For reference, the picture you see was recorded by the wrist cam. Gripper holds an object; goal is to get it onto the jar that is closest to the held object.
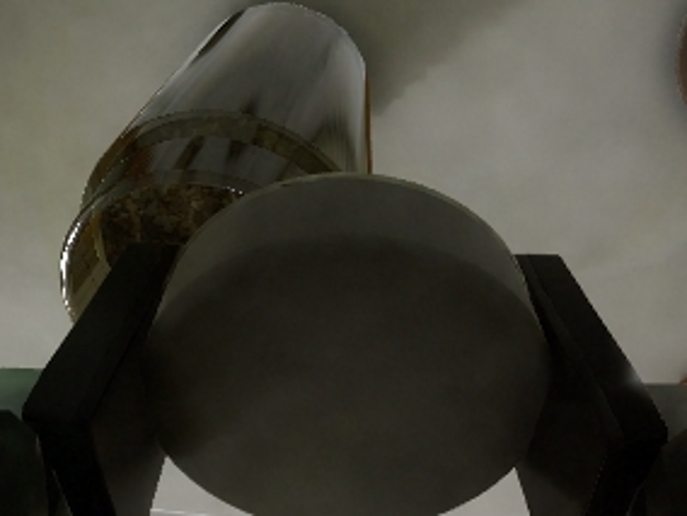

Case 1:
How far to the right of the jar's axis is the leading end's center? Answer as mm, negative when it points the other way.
18
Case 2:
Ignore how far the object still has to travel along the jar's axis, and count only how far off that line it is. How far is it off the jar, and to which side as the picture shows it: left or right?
18 mm to the right
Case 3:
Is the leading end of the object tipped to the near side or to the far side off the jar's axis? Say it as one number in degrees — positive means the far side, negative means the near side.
2.2
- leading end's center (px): (345, 340)
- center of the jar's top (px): (202, 311)
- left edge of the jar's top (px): (57, 279)
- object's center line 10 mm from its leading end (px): (346, 398)
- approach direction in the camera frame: [0.01, -0.50, 0.87]
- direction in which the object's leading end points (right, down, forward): [-0.02, -0.47, 0.88]
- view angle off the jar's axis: 41.4°
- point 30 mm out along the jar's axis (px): (141, 513)
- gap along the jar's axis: 2 mm
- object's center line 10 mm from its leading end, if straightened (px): (344, 400)
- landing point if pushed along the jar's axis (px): (346, 327)
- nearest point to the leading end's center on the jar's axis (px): (198, 323)
